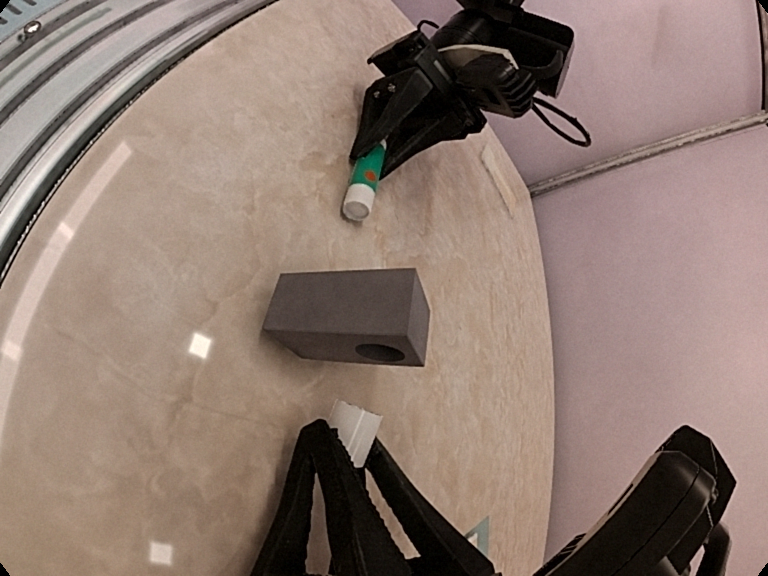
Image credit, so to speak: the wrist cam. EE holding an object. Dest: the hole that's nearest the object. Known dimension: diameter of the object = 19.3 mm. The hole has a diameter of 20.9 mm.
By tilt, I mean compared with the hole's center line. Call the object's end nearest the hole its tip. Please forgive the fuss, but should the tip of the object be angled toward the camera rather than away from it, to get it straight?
No
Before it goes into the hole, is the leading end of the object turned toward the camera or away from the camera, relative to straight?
toward
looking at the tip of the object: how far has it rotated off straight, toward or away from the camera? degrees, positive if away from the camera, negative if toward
-10.1°
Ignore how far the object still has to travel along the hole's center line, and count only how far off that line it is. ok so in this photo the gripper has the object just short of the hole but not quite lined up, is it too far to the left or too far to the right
too far to the left
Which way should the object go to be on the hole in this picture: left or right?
right
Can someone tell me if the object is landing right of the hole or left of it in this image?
It's landing left of it.
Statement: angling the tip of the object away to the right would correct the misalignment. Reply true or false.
false
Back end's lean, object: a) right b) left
b
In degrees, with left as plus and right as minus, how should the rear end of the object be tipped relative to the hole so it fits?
-10.8°
